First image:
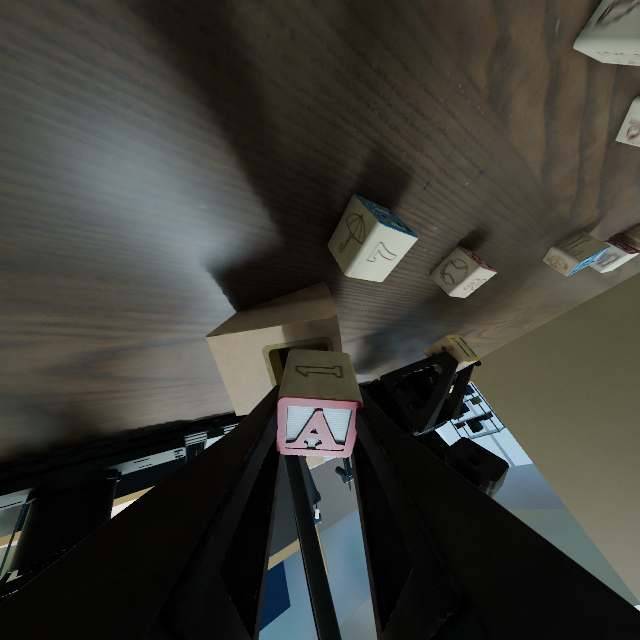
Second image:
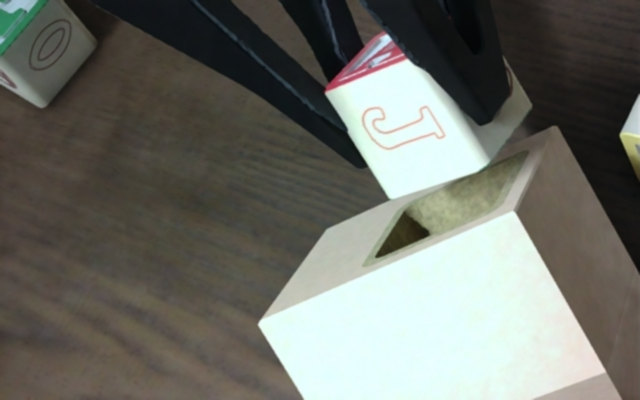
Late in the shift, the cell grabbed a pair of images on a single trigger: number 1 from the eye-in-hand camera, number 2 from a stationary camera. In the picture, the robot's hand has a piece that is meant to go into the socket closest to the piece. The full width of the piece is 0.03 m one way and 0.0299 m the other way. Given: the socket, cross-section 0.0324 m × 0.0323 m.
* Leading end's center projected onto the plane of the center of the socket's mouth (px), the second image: (481, 188)
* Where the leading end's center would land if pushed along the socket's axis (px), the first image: (317, 365)
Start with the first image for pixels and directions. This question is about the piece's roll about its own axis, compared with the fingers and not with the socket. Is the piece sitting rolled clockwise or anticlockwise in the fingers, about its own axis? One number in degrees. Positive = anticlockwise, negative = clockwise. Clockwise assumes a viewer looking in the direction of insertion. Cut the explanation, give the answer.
-6
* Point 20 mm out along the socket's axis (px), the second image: (404, 135)
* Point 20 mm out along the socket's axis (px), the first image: (299, 396)
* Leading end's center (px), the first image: (317, 375)
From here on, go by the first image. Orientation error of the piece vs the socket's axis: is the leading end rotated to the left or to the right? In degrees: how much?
Left, 1°
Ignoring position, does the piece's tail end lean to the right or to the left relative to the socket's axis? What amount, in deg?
Right, 1°
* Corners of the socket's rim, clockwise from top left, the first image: (266, 350), (326, 341), (335, 391), (280, 399)
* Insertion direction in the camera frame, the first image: [0.00, -0.33, 0.94]
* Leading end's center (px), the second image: (461, 152)
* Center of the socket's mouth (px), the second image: (447, 207)
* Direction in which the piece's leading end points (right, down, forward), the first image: [-0.01, -0.40, 0.92]
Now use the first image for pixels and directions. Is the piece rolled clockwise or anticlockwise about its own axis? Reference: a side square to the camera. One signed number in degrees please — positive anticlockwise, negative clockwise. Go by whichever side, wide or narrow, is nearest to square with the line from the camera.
-6
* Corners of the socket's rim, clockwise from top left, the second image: (406, 206), (519, 155), (492, 208), (371, 261)
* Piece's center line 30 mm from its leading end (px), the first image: (317, 429)
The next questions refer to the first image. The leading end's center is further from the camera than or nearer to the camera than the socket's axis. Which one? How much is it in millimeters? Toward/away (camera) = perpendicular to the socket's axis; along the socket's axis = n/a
Nearer, 4.9 mm
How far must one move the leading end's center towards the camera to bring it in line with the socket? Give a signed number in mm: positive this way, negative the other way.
-4.9
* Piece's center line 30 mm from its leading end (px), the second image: (395, 44)
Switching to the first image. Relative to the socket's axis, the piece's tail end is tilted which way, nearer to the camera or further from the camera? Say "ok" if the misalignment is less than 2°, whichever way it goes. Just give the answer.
Further
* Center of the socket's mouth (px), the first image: (302, 371)
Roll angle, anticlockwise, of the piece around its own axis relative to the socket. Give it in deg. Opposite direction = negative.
-15
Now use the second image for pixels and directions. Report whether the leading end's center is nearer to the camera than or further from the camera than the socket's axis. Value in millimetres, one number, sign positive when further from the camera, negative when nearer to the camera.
-0.8
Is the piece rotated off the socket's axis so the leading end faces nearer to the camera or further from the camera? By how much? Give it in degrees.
Further, 4°
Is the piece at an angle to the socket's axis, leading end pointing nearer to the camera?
No
